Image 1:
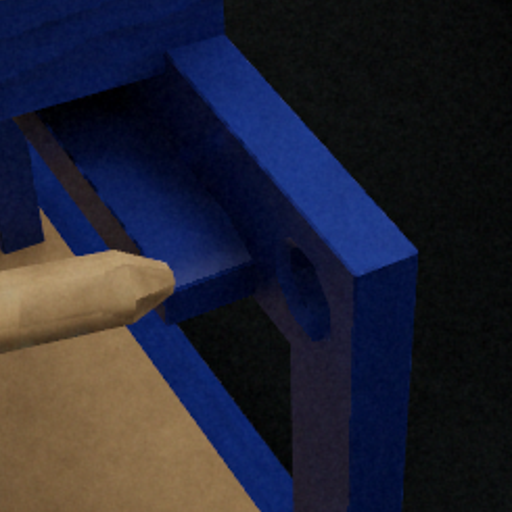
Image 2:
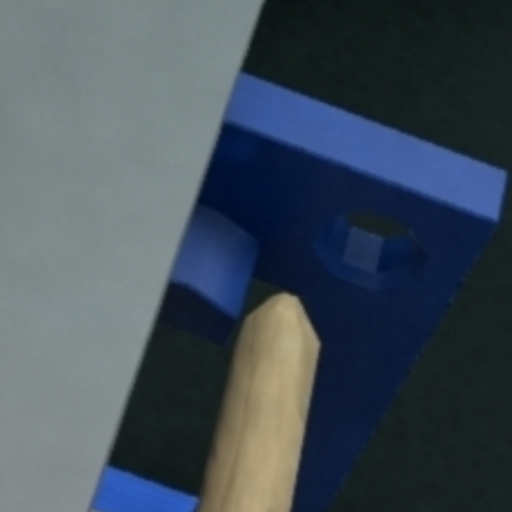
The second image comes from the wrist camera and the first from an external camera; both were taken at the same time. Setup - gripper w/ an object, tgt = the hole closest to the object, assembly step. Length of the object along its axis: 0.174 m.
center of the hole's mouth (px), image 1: [303, 289]
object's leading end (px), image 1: [168, 278]
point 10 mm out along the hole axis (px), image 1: [220, 322]
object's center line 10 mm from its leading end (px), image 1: [80, 296]
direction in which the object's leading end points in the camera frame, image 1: [0.73, -0.24, 0.64]
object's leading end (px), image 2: [285, 305]
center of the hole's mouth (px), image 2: [370, 250]
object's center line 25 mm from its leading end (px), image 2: [250, 473]
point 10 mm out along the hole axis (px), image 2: [352, 320]
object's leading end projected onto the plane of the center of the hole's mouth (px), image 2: [309, 220]
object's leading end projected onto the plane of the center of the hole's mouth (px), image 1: [269, 241]
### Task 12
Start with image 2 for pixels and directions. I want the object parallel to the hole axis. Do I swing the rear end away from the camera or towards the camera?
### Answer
away
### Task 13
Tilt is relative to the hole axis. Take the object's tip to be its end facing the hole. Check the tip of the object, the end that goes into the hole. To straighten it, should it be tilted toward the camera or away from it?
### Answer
Toward the camera
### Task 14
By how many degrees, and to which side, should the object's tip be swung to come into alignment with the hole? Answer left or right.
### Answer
3 degrees, right
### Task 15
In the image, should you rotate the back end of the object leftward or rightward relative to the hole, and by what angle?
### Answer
Leftward, 3°
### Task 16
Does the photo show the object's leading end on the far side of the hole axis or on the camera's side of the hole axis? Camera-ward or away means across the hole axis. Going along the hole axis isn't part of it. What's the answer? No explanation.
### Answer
camera's side
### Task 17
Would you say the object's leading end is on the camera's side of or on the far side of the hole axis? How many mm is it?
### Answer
camera's side, 2.3 mm
